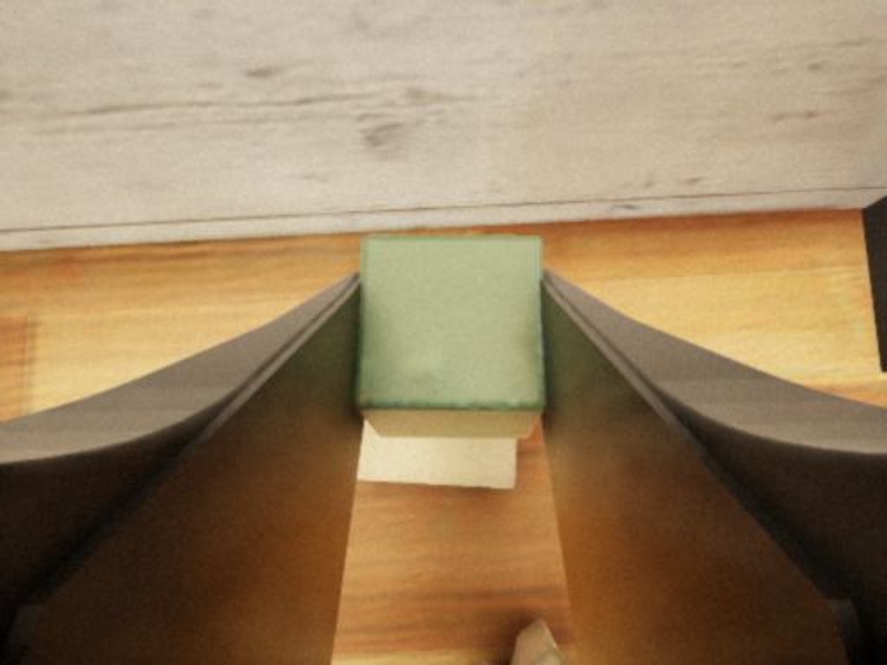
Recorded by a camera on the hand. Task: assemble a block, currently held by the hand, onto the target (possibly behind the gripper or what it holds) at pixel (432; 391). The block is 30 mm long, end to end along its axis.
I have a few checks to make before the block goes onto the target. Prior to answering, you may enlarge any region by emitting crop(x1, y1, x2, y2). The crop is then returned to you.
crop(240, 110, 660, 530)
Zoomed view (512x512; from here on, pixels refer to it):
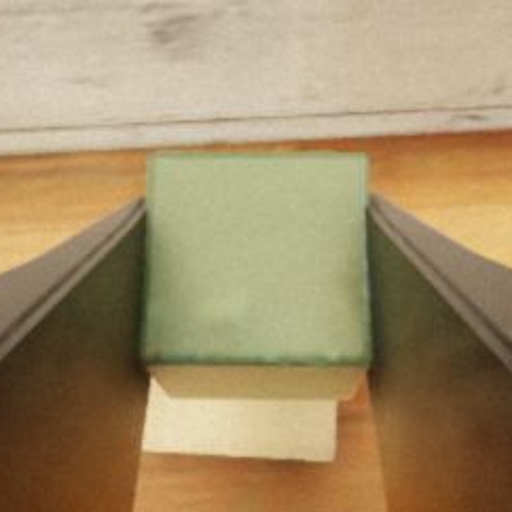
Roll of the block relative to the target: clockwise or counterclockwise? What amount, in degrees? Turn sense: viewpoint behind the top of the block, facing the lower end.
2° counterclockwise
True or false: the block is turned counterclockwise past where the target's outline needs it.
True
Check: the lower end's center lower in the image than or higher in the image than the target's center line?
higher
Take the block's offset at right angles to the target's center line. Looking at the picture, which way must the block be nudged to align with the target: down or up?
Down
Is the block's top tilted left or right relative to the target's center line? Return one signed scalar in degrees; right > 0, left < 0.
-1
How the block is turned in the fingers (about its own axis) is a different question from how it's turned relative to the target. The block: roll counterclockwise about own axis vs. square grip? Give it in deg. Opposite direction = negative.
-1
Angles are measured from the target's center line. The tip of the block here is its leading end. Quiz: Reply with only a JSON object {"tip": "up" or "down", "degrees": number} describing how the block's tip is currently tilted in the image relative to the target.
{"tip": "down", "degrees": 7}
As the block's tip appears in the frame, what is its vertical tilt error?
Tip tilted down
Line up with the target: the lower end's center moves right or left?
left
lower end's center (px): (261, 310)
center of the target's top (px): (234, 342)
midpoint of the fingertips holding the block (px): (248, 217)
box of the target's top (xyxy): [120, 230, 344, 461]
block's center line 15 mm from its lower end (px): (259, 284)
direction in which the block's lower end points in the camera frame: [0.03, 0.29, 0.96]
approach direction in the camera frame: [0.02, 0.18, 0.98]
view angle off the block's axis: 14°
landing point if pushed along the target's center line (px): (261, 330)
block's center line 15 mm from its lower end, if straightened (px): (260, 297)
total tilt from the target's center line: 7°
